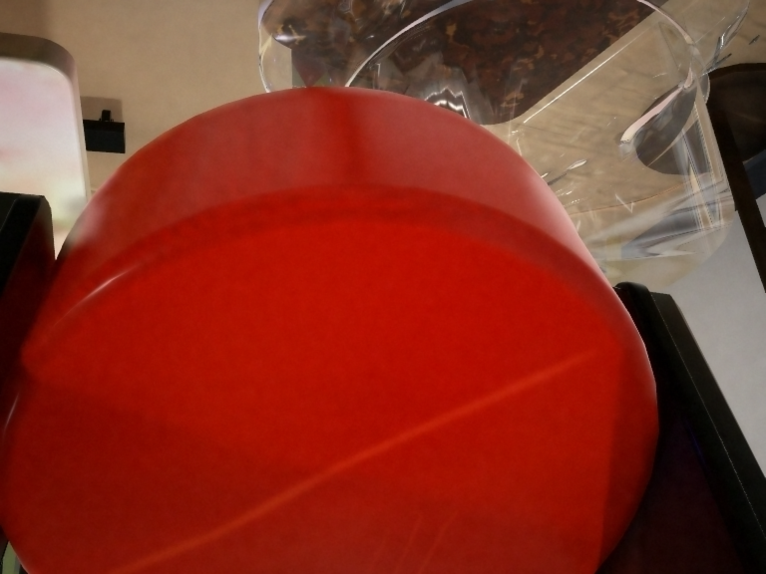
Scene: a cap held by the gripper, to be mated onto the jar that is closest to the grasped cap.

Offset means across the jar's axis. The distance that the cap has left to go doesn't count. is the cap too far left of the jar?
yes
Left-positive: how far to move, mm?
-25 mm
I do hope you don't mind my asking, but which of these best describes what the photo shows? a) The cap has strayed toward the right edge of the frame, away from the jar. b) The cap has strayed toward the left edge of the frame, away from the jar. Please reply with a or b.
b
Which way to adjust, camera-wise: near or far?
Far.
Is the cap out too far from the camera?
No
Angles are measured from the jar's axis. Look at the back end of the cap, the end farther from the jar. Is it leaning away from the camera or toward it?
Toward it
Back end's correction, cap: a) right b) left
b
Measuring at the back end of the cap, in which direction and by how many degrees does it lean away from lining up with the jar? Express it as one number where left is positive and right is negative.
-7°
